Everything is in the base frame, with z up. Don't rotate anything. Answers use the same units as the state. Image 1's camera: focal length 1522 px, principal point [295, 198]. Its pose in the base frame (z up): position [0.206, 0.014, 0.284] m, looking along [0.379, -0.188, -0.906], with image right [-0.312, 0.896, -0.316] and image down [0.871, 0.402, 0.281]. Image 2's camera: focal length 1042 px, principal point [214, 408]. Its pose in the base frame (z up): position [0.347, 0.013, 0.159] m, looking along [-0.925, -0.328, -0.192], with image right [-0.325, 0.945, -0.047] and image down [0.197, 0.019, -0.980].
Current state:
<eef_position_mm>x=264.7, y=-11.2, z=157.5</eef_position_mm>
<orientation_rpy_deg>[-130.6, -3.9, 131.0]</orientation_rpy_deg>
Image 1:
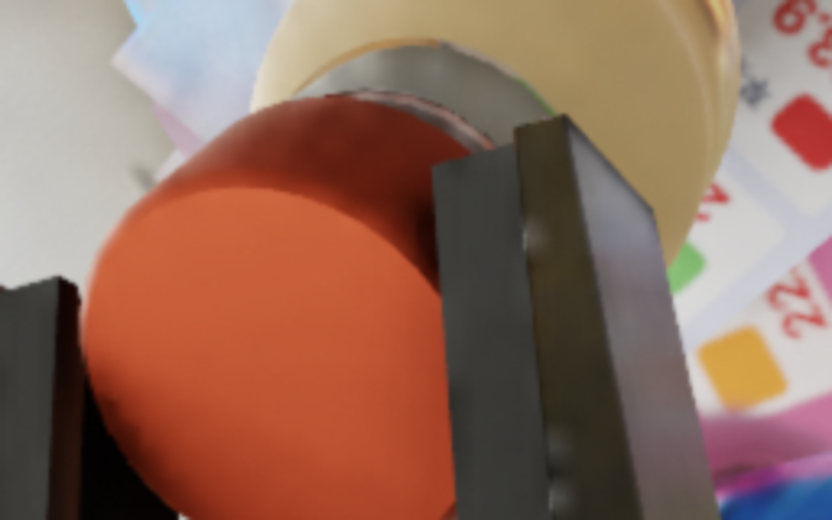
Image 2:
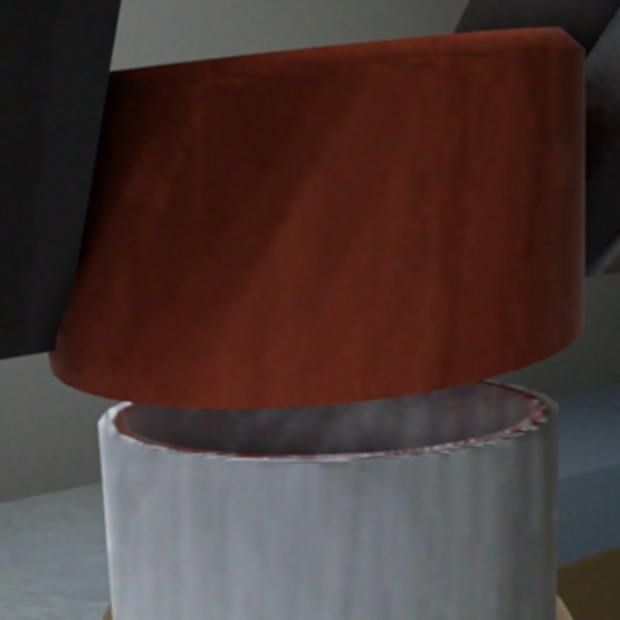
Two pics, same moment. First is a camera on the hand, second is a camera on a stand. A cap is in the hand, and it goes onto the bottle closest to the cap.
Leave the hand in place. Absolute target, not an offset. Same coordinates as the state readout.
x=264.7, y=-11.2, z=157.5
